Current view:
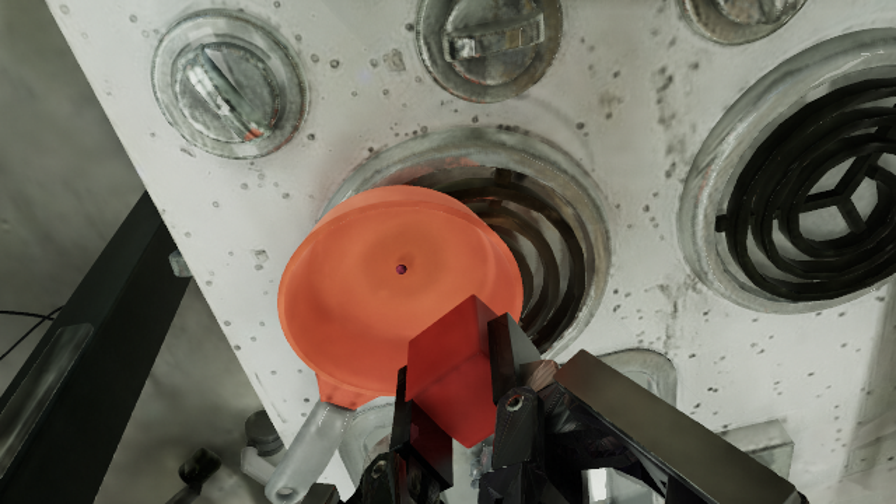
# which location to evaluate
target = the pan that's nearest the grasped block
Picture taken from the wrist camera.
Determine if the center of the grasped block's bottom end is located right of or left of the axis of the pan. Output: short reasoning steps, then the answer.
Leading end at (468, 341), pan at (402, 309)
Gap along the axis ≈ 22.6 mm
Pushed straight in, it lands at (460, 302)
Its miss has a component of 58.1 px right
Scale that way ≈ 2.69 px/mm
Offset = 58.1 / 2.69 = 21.6 mm
=> right
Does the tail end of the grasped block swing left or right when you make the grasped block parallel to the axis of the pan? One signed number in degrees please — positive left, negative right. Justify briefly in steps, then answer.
Leading end at (468, 341)
20 mm back along its center line: (471, 383)
If it were straight, that would be at (477, 383)
The difference has a component of 5.5 px left
At about 3.19 px/mm, that's 5.5 / 3.19 = 1.7 mm
Its tail end leans asin(1.7 / 20) = 5° that way, so its leading end points right
=> -5
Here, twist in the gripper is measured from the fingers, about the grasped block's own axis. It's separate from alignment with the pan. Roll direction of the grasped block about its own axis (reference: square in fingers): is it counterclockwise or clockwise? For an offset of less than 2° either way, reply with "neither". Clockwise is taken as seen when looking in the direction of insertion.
counterclockwise
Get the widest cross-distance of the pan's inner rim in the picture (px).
231 px
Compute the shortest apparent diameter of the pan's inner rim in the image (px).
183 px
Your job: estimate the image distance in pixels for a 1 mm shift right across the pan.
2.7
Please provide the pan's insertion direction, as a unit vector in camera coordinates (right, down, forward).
[-0.11, -0.53, 0.84]
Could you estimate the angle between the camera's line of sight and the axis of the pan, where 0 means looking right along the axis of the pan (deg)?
38°
